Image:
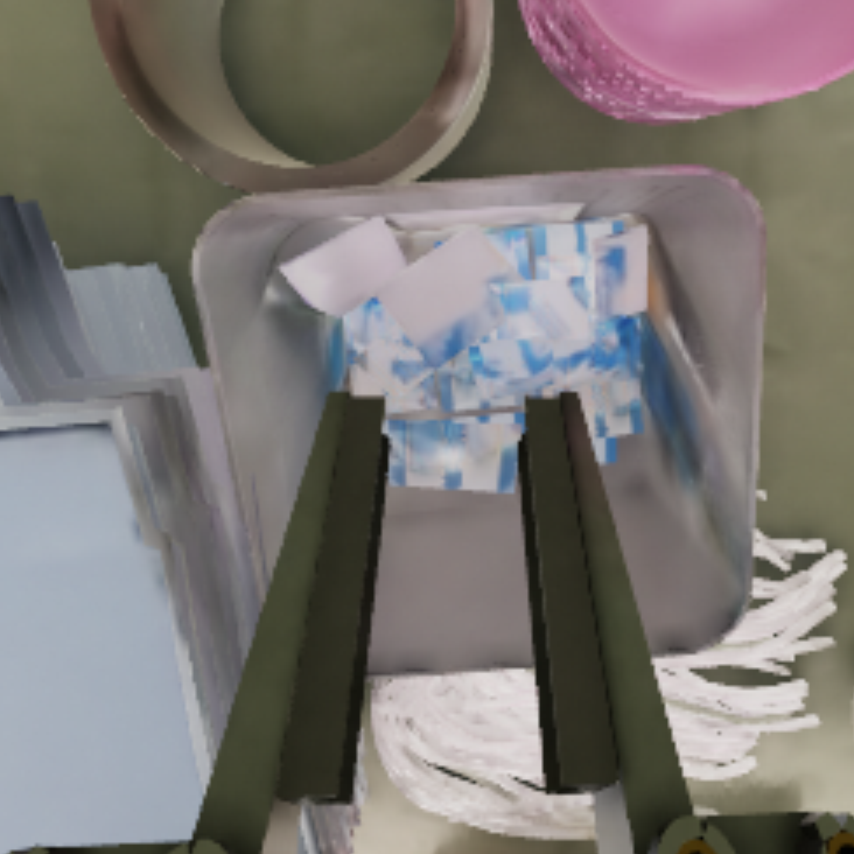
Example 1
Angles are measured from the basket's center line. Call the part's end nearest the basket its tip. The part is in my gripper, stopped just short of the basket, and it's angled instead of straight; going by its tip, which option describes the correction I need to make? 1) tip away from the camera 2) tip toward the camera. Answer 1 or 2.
1
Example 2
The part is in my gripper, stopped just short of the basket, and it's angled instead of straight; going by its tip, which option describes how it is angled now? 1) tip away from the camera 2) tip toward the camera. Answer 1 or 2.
2
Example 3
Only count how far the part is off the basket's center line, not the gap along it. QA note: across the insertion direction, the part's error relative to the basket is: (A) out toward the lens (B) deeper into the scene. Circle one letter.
A
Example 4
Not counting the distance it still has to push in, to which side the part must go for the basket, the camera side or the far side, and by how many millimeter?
To the far side, 3 mm.
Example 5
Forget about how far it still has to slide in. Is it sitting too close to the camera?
Yes
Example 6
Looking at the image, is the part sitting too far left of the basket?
Yes
